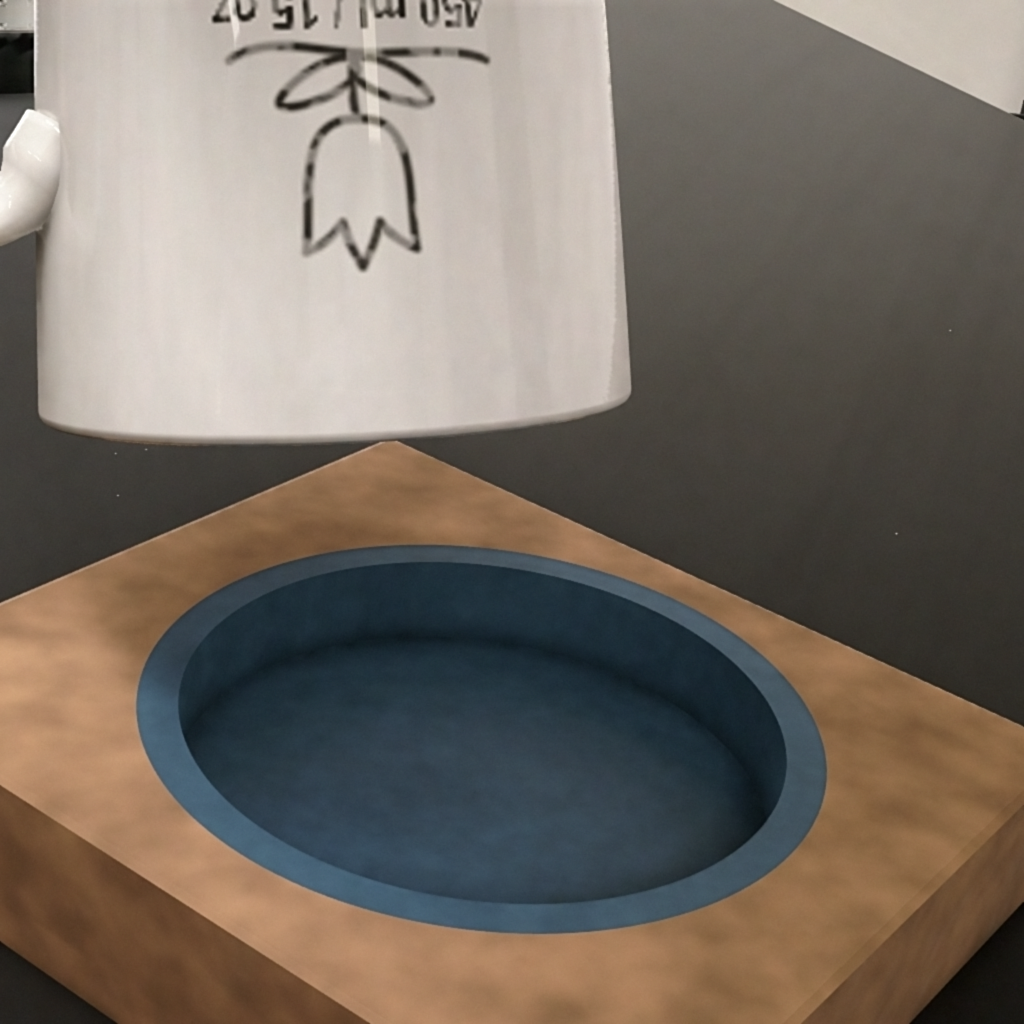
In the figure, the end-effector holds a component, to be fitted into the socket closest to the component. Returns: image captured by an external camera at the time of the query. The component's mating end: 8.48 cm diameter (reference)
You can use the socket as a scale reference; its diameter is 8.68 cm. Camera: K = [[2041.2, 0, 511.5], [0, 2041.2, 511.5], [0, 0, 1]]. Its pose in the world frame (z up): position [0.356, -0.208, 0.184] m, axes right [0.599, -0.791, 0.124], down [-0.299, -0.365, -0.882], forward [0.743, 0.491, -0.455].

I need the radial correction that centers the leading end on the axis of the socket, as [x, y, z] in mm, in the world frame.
[-3.7, -35.1, 0.0]

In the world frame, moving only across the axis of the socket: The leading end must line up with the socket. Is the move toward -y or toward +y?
-y

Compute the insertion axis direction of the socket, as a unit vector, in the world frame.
[0.00, 0.00, -1.00]

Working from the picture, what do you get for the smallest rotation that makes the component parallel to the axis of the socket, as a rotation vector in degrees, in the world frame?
[17, -9, 0]

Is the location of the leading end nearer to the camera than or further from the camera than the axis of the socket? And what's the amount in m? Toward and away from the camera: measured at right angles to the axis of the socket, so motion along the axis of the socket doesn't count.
Further, 0.024 m

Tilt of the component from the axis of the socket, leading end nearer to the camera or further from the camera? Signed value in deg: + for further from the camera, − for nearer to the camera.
-17

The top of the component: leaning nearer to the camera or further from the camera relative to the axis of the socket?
Further

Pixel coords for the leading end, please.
(338, 407)

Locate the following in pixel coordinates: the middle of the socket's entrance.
(485, 711)

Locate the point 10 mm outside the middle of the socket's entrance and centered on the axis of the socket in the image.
(494, 652)

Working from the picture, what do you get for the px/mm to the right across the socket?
7.0

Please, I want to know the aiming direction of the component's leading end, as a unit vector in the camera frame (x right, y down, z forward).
[0.03, 0.98, 0.17]

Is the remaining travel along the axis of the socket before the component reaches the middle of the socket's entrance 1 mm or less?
No

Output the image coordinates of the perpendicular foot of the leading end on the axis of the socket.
(515, 502)
